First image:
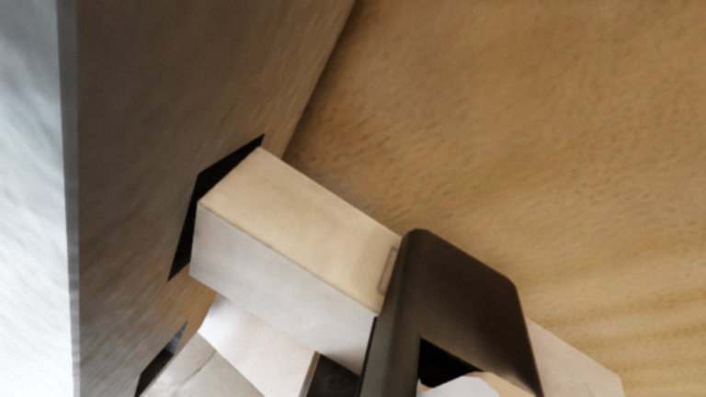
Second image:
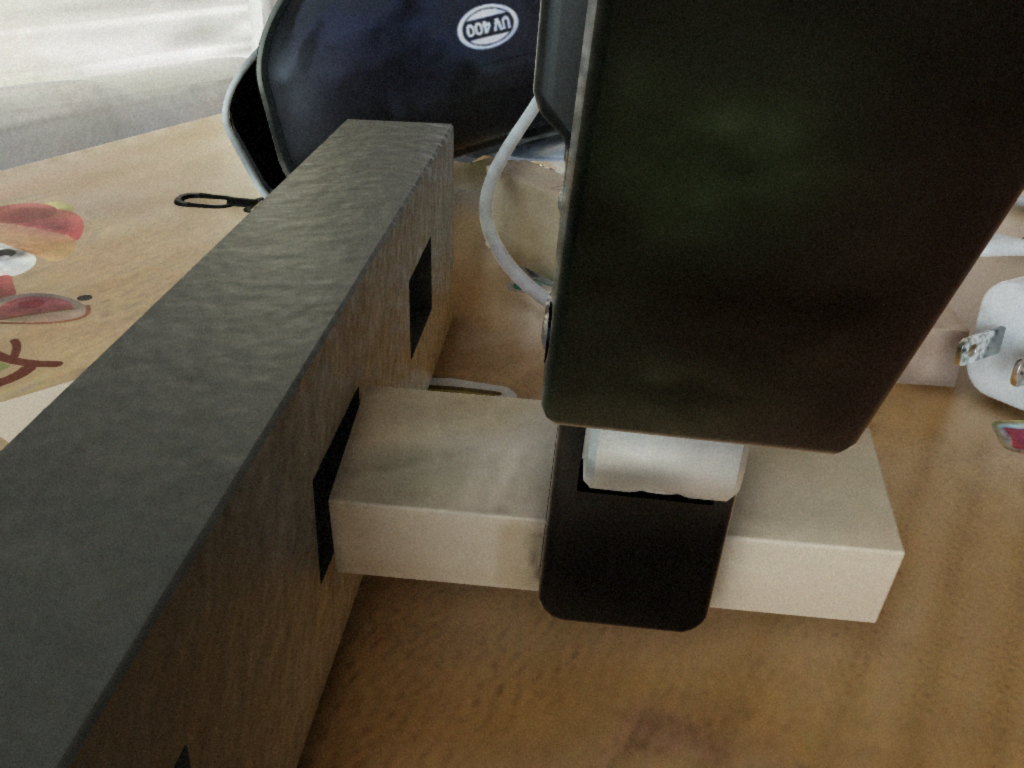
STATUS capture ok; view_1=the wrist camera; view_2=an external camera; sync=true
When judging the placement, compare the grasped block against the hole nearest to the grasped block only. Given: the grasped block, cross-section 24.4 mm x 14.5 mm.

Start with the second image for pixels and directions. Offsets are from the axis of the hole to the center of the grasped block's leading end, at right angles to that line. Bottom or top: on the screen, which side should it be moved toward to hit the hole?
bottom
